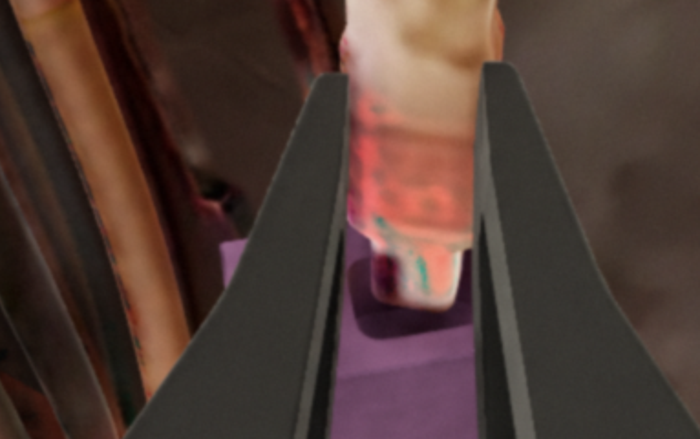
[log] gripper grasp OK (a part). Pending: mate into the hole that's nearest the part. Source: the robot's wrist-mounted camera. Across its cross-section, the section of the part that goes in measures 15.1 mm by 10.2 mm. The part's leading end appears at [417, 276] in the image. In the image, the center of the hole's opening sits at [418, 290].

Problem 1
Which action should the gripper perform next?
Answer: Turn the part 24 degrees counterclockwise, as seen from its back end. Then guide it straight in.

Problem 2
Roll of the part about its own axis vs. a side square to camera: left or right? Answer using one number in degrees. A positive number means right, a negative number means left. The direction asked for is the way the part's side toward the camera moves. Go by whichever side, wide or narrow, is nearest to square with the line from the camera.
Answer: -11

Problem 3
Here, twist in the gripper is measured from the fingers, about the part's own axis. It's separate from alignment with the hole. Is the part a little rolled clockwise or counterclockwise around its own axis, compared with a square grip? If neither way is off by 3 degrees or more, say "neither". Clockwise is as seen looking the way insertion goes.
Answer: clockwise

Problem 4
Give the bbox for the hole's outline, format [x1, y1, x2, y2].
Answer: [342, 239, 498, 344]

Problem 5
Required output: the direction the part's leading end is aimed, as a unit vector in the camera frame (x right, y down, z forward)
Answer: [0.03, 0.75, 0.66]

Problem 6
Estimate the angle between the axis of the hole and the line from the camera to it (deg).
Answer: 36 degrees

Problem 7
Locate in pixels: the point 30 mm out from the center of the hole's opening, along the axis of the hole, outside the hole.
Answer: [419, 134]

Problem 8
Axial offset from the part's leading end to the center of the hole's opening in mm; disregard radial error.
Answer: 3.0 mm

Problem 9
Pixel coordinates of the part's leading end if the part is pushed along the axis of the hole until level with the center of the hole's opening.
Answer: [417, 290]

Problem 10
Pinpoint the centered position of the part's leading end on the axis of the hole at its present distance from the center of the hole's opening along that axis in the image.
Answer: [418, 275]
